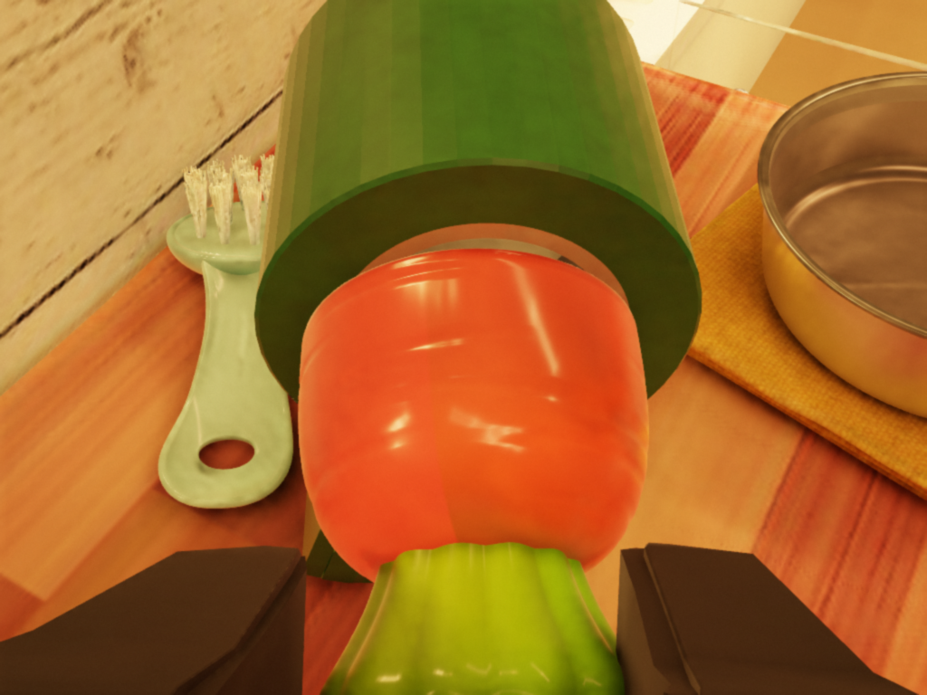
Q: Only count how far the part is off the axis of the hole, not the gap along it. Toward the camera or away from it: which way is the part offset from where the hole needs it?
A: Toward

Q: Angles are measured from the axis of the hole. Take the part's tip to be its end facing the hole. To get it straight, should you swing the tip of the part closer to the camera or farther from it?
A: farther

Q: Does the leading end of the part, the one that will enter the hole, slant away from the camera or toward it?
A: toward

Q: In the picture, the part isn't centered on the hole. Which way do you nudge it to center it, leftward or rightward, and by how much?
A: Rightward, 1.7 mm
